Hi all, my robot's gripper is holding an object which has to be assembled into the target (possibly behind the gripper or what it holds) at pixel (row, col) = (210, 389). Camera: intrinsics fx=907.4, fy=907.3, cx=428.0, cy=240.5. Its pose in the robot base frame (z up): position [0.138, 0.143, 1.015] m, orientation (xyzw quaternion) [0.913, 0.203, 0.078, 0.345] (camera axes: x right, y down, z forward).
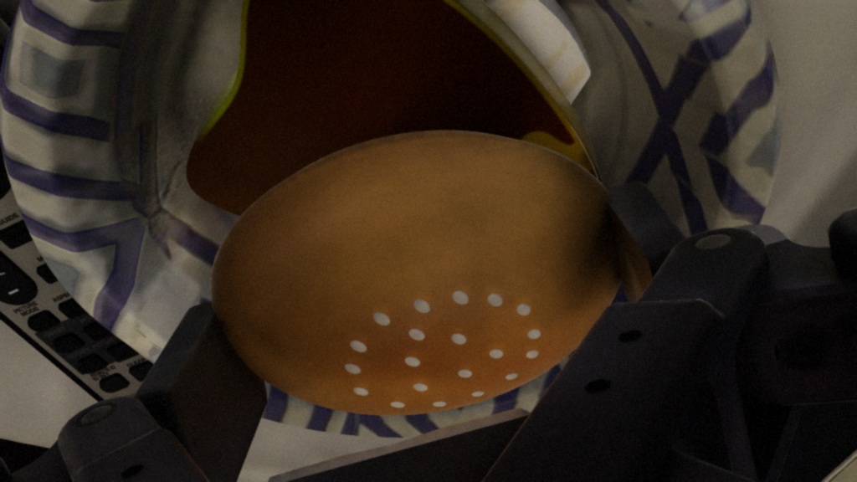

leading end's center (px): [418, 261]
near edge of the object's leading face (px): [431, 122]
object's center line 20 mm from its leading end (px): [436, 353]
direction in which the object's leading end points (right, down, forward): [-0.16, -0.76, 0.63]
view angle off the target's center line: 40°
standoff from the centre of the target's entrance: 17.0 mm
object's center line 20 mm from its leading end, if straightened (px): [417, 342]
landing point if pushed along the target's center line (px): [419, 202]

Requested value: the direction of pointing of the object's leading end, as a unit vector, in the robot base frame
[-0.21, 0.08, -0.98]

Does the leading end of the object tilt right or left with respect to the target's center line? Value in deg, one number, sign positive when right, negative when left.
-9

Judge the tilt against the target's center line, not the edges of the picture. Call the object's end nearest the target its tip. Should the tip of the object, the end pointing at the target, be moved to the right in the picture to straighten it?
Yes

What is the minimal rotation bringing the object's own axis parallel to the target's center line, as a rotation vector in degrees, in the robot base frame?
[-4, -12, 0]

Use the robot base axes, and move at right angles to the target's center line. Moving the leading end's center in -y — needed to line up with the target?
yes

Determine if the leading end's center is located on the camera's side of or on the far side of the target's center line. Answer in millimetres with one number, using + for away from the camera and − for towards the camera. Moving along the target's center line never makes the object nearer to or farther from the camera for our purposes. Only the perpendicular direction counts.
-2.3

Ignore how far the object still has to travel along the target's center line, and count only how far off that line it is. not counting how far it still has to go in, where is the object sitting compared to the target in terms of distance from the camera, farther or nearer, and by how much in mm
nearer, 2.3 mm

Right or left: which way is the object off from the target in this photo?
It's off to the right.

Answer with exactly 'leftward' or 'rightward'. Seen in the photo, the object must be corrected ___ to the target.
leftward

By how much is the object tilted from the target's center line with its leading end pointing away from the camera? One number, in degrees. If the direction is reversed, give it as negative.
-9

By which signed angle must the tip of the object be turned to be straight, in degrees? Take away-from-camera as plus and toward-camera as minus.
+9°
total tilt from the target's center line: 13°
